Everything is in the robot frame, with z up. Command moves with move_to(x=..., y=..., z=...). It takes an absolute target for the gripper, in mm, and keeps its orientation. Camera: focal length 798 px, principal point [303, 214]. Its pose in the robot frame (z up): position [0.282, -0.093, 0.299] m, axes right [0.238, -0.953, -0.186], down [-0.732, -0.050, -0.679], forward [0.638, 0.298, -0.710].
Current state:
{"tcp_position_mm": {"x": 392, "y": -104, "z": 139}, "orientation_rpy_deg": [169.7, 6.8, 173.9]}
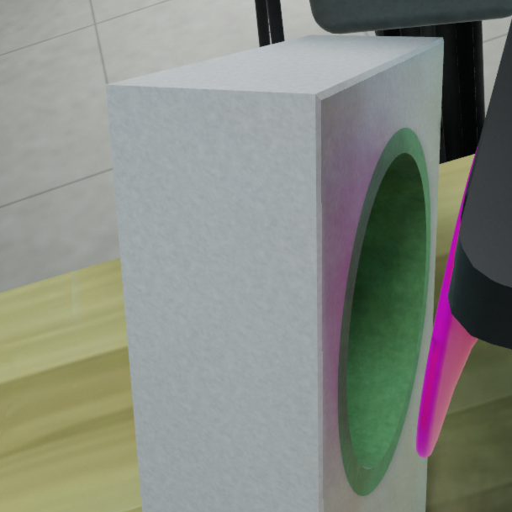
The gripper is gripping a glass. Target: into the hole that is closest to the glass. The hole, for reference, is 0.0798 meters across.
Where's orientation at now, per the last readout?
[169.7, 6.8, 173.9]

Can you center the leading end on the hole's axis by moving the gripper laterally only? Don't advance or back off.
move_to(x=398, y=-104, z=119)

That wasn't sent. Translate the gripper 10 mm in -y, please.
move_to(x=392, y=-114, z=139)
